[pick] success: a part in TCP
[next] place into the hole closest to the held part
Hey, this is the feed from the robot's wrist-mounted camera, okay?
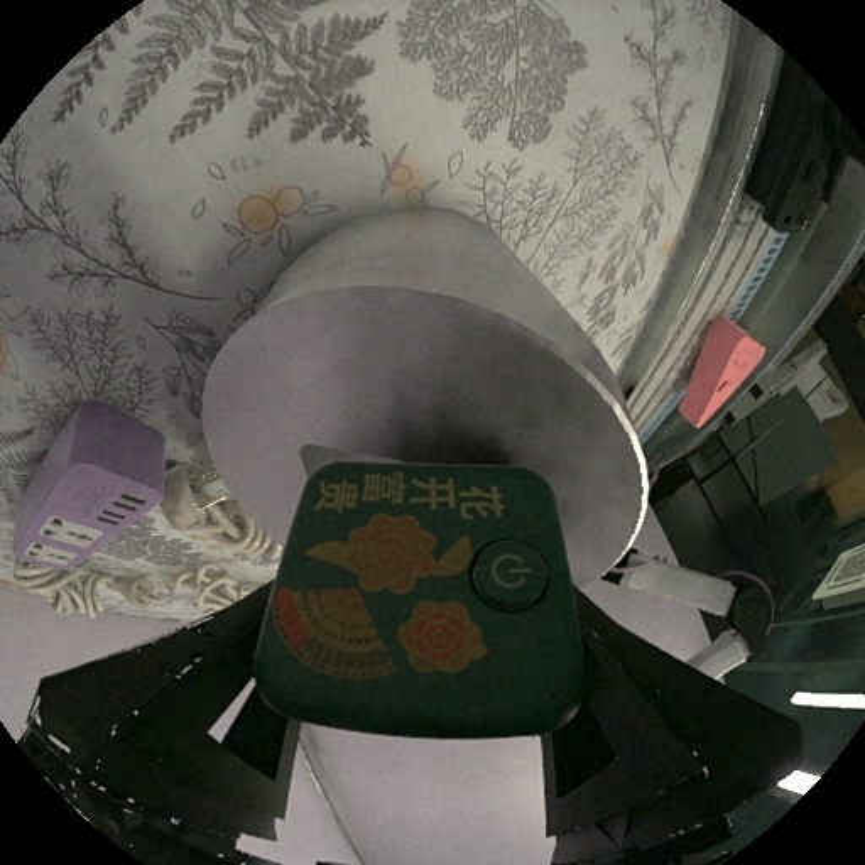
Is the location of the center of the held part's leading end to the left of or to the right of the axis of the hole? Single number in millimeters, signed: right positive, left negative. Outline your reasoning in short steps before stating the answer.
Leading end at [430, 523], hole at [399, 523]
Gap along the axis ≈ 4.8 mm
Pushed straight in, it lands at [433, 510]
Its miss has a component of 28.8 px right
Scale that way ≈ 3.25 px/mm
Offset = 28.8 / 3.25 = 8.9 mm
Answer: +8.9
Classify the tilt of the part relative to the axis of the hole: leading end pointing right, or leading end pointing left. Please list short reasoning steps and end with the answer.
Leading end at [430, 523]
50 mm back along its center line: [420, 703]
If it were straight, that would be at [381, 696]
The difference has a component of 39.2 px right
At about 4.51 px/mm, that's 39.2 / 4.51 = 8.7 mm
Its tail end leans asin(8.7 / 50) = 10° that way, so its leading end points left
Answer: Left
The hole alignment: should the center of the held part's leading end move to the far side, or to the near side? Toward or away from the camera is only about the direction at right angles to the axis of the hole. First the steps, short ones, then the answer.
Leading end at [430, 523], hole at [399, 523]
Gap along the axis ≈ 4.8 mm
Pushed straight in, it lands at [433, 510]
Its miss has a component of 22.7 px to the near side
Scale that way ≈ 1.79 px/mm
Offset = 22.7 / 1.79 = 12.7 mm
Answer: Far side
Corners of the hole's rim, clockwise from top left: [295, 441], [506, 477], [479, 579], [334, 548]
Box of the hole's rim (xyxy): [295, 441, 506, 579]
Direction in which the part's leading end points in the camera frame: [0.04, -0.68, 0.73]
